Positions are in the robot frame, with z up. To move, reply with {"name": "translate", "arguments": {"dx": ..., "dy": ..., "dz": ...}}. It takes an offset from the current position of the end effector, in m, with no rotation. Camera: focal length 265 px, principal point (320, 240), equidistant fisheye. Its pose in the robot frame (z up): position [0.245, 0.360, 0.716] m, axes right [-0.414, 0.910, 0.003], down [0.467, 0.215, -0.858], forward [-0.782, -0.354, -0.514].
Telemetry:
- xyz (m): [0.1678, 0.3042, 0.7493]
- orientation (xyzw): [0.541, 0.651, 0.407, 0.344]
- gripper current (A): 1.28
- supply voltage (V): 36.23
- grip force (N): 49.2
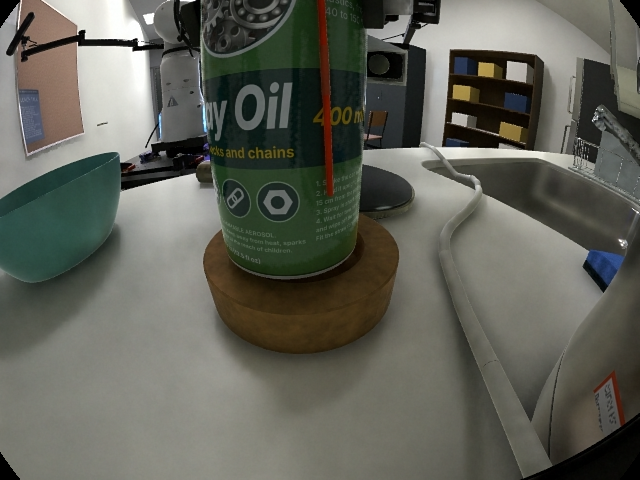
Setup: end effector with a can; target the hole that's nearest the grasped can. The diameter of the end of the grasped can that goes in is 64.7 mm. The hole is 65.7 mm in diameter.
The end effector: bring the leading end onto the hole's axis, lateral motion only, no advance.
{"name": "translate", "arguments": {"dx": -0.0046, "dy": 0.0028, "dz": 0.0000}}
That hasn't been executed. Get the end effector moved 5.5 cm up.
{"name": "translate", "arguments": {"dx": 0.0000, "dy": 0.0000, "dz": 0.0550}}
